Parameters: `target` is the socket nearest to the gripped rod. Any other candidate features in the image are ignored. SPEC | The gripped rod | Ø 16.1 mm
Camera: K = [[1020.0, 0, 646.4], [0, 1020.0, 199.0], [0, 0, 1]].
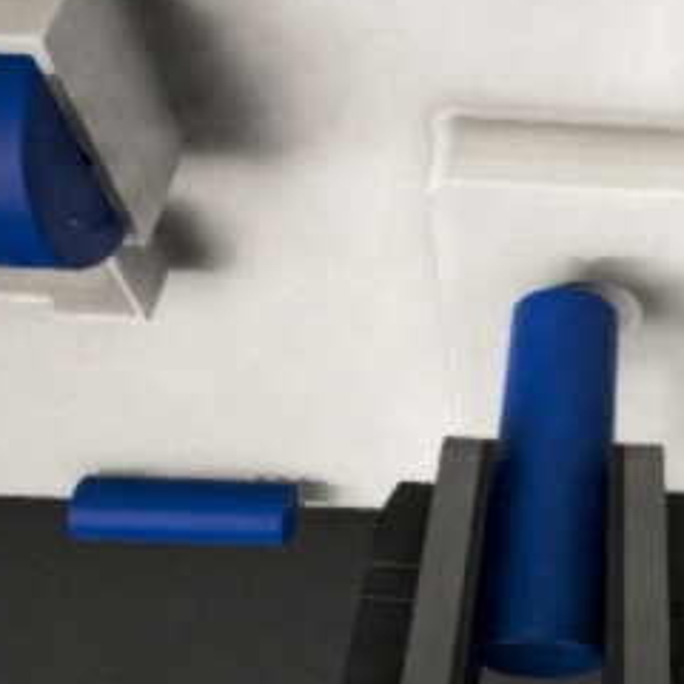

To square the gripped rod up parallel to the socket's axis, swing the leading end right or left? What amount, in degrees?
1 degree left

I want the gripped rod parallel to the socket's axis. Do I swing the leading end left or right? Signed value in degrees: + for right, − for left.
-1

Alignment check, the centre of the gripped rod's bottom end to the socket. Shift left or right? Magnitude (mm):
3.5 mm right

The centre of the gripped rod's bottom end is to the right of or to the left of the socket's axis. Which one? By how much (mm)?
3.5 mm left

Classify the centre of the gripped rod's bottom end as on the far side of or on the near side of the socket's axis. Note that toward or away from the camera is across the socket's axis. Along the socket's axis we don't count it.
near side

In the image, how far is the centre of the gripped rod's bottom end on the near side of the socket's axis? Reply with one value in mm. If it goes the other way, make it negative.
10.4

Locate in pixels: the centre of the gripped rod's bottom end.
(566, 315)

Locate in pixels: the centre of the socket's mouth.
(588, 311)

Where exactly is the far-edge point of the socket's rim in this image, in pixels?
(586, 338)

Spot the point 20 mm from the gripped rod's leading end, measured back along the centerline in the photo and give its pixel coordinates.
(556, 437)

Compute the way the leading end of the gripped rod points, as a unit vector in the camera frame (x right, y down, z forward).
[0.02, -0.78, 0.63]

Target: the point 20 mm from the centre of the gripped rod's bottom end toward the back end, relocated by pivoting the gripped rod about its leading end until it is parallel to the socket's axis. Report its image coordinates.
(558, 437)

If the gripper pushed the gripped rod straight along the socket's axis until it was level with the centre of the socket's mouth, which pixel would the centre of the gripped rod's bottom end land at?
(568, 273)

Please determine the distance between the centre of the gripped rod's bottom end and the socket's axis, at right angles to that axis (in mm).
11.0
